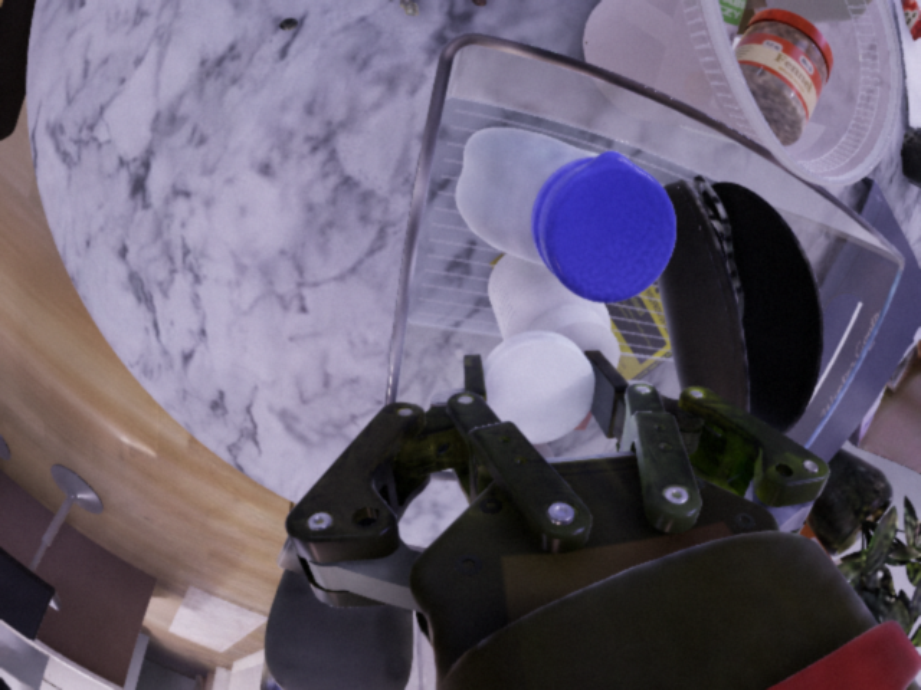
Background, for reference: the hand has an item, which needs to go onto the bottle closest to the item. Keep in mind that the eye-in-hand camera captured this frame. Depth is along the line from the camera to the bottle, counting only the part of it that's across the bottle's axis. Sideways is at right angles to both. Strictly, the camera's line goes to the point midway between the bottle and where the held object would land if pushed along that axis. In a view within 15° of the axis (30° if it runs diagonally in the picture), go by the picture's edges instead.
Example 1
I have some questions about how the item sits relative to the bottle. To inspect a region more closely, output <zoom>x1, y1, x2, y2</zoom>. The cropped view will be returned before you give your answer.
<zoom>390, 230, 680, 520</zoom>
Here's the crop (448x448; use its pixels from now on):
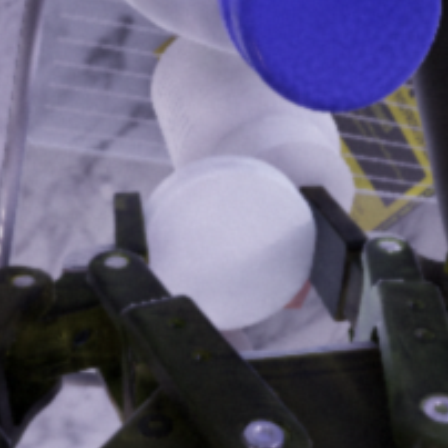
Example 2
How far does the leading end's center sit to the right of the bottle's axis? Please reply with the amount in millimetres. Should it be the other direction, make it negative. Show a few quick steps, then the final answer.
Leading end at x=222, y=236, bottle at x=287, y=206
Gap along the axis ≈ 5.1 mm
Pushed straight on, it lands at x=218, y=225
Its miss has a component of 70.8 px to the left
Scale that way ≈ 3.6 px/mm
Offset = 70.8 / 3.6 = 19.7 mm
Final answer: -19.7
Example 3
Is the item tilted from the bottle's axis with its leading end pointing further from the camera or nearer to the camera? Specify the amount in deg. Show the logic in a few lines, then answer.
Leading end at x=222, y=236
10 mm back along its center line: x=229, y=254
If it were straight, that would be at x=231, y=259
The difference has a component of 4.9 px nearer to the camera
At about 2.96 px/mm, that's 4.9 / 2.96 = 1.7 mm
Its tail end leans asin(1.7 / 10) = 10° that way, so its leading end points further from the camera
Final answer: 10° further
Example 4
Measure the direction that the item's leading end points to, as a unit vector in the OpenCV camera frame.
[-0.02, -0.36, 0.93]
